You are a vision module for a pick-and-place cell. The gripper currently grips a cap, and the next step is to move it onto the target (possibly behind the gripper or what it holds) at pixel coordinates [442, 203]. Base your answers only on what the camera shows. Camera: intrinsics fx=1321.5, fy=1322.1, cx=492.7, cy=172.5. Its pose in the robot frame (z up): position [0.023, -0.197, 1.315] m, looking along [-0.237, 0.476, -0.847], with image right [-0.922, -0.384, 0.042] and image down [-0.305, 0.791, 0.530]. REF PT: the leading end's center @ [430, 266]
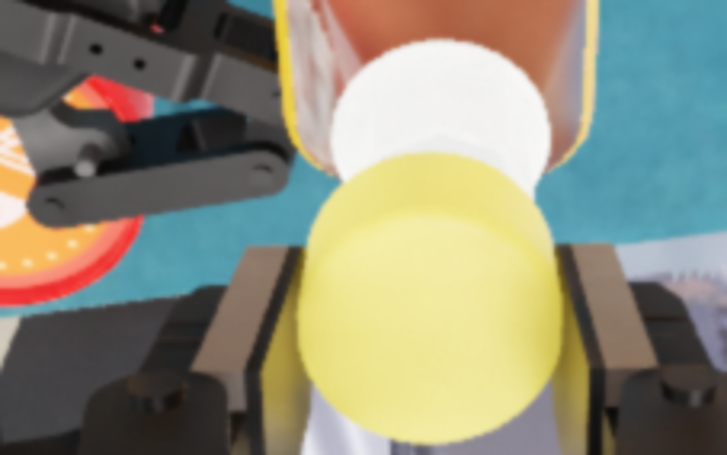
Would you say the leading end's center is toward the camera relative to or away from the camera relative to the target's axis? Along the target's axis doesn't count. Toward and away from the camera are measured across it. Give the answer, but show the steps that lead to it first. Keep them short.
Leading end at [430, 266], target at [442, 203]
Gap along the axis ≈ 20.3 mm
Pushed straight on, it lands at [430, 179]
Its miss has a component of 24.4 px toward the camera
Scale that way ≈ 6.07 px/mm
Offset = 24.4 / 6.07 = 4.0 mm
=> toward
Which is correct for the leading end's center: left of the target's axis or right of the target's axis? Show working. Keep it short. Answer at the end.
Leading end at [430, 266], target at [442, 203]
Gap along the axis ≈ 20.3 mm
Pushed straight on, it lands at [430, 179]
Its miss has a component of 12.3 px left
Scale that way ≈ 7.22 px/mm
Offset = 12.3 / 7.22 = 1.7 mm
=> left
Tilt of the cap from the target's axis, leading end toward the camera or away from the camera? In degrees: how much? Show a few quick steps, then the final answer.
Leading end at [430, 266]
10 mm back along its center line: [430, 303]
If it were straight, that would be at [430, 316]
The difference has a component of 11.8 px toward the camera
At about 6.72 px/mm, that's 11.8 / 6.72 = 1.8 mm
Its tail end leans asin(1.8 / 10) = 10° that way, so its leading end points away from the camera
=> 10° away
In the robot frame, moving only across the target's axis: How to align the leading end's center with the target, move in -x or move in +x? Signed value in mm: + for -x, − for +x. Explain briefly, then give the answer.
Move right ≈ 1.7 mm, along [-0.93, -0.37, 0.00]
Move away from the camera ≈ 4.0 mm, along [-0.37, 0.93, 0.00]
x: 1.7 × -0.93 + 4.0 × -0.37 = -3.1 mm
=> 3.1
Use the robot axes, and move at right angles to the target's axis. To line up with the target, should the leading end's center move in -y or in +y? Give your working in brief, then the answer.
Move right ≈ 1.7 mm, along [-0.93, -0.37, 0.00]
Move away from the camera ≈ 4.0 mm, along [-0.37, 0.93, 0.00]
y: 1.7 × -0.37 + 4.0 × 0.93 = 3.1 mm
=> +y
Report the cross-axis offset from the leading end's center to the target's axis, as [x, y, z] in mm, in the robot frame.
[-3.1, 3.1, 0.0]
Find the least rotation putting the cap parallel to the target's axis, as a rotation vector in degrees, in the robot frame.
[-10, -3, 0]
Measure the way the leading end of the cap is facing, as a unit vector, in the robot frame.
[-0.06, 0.17, -0.98]
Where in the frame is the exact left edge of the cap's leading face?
[305, 268]
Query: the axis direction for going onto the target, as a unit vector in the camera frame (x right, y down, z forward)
[-0.04, -0.53, 0.85]
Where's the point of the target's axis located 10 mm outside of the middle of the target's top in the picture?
[443, 245]
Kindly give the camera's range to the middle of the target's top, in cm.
18.4 cm
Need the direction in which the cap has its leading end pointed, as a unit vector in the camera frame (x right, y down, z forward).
[-0.05, -0.37, 0.93]
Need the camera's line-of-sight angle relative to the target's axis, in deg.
33
